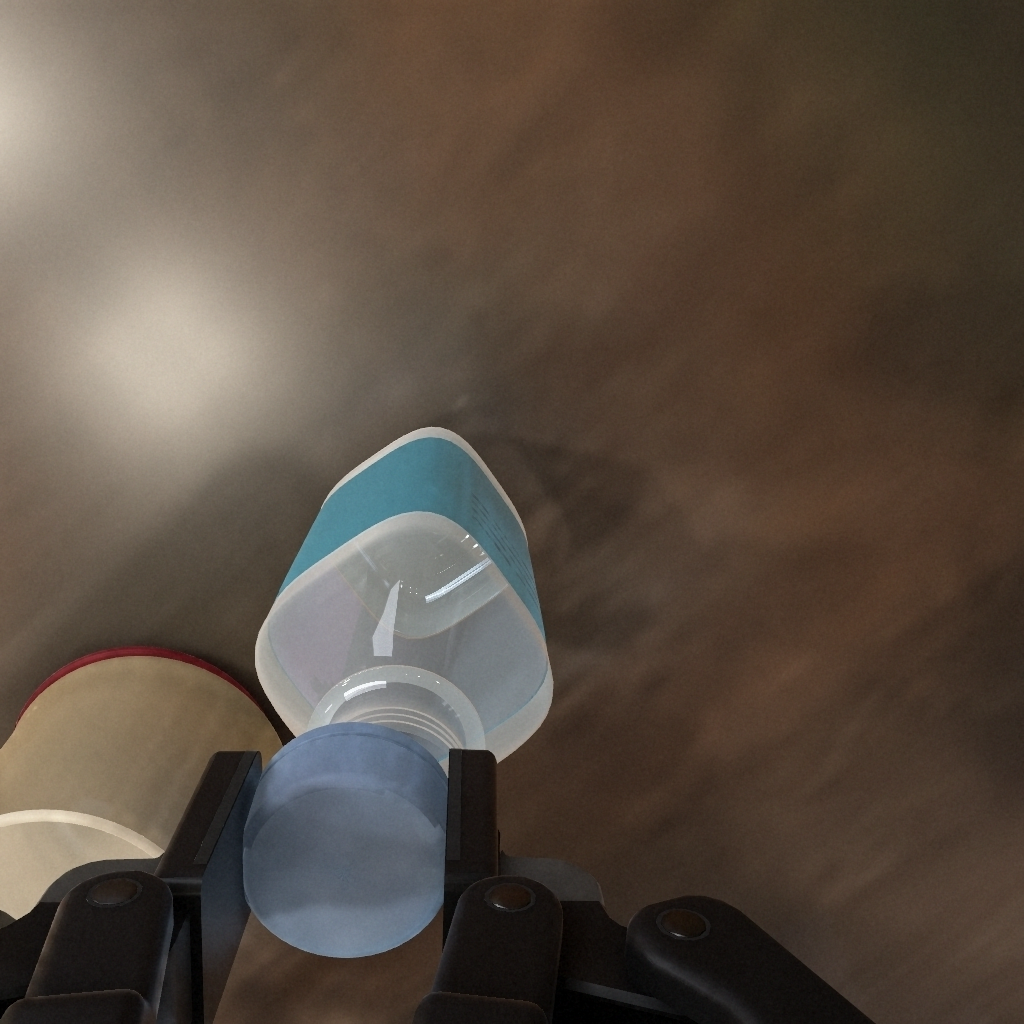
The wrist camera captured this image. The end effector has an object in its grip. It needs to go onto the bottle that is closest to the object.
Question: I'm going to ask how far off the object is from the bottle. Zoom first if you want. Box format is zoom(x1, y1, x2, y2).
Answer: zoom(100, 584, 540, 1024)
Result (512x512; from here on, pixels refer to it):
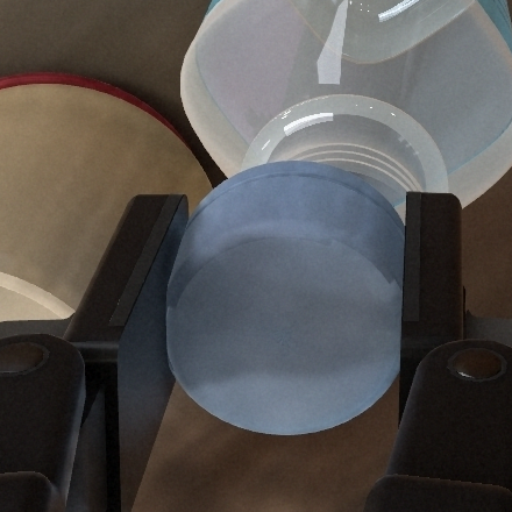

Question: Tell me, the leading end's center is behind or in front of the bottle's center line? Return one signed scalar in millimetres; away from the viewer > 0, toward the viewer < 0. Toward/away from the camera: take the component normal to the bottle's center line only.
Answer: -3

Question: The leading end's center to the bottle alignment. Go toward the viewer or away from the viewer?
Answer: away

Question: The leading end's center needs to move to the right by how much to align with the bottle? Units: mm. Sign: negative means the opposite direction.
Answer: +5

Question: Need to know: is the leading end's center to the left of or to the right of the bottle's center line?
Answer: left

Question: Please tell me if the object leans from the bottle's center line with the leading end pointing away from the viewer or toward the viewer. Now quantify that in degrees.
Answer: toward, 1°
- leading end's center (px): (296, 263)
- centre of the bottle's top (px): (336, 249)
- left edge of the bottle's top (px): (240, 236)
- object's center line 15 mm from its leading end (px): (285, 332)
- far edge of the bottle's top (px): (322, 331)
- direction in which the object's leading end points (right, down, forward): [-0.05, -0.29, 0.96]
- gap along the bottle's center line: 9 mm
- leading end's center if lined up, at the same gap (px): (331, 286)
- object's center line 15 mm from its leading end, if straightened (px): (284, 330)
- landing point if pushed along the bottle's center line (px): (303, 226)
